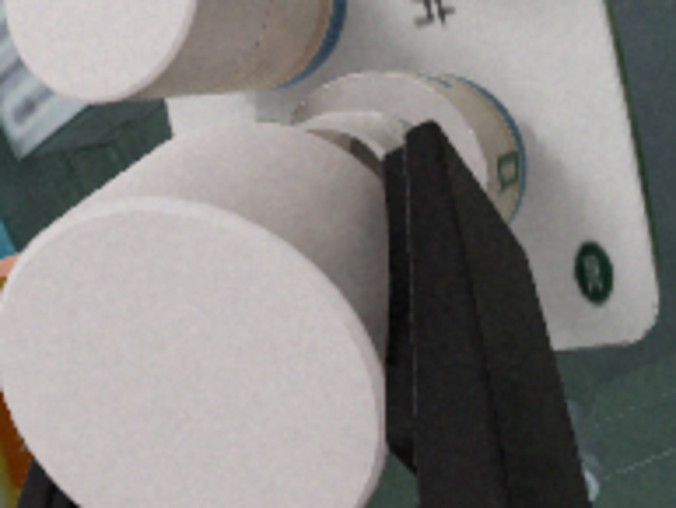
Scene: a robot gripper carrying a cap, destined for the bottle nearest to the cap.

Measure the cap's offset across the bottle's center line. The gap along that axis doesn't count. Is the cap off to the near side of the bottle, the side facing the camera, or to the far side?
near

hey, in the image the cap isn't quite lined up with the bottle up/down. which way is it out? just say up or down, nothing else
down

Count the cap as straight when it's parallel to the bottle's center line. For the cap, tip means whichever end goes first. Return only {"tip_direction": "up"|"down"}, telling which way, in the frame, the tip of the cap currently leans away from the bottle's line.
{"tip_direction": "up"}

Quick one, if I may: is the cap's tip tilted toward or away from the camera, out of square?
Away

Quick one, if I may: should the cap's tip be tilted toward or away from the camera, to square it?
Toward

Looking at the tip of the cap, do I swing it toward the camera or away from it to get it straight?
Toward
